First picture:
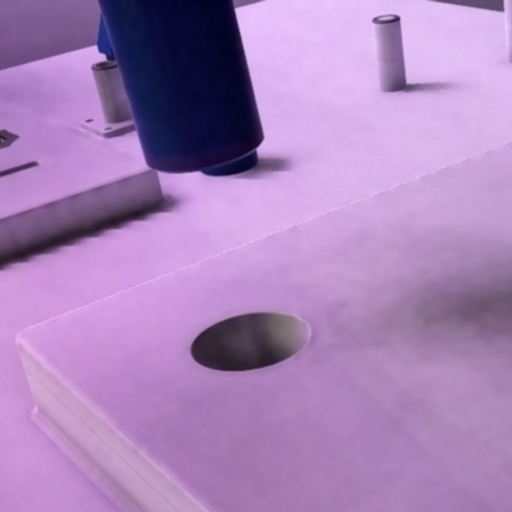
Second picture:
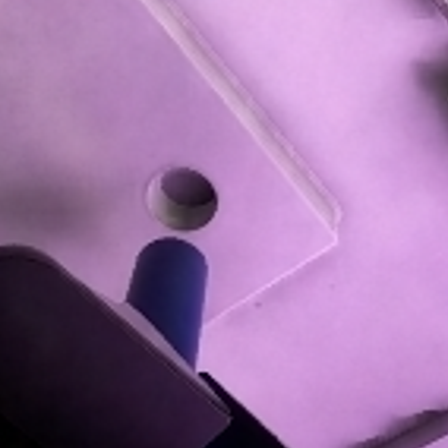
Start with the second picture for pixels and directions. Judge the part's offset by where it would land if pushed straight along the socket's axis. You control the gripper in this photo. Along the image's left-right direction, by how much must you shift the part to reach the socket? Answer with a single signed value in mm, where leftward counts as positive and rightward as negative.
+2.7 mm
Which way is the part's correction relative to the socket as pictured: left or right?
Left
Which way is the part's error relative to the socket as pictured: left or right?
Right
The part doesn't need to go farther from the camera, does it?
No, it doesn't.
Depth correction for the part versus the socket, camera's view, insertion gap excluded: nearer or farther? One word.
nearer
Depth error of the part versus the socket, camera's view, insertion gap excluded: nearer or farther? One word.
farther
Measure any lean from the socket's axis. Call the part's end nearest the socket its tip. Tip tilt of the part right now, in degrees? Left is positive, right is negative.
+3°
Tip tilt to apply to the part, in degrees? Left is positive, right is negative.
-3°
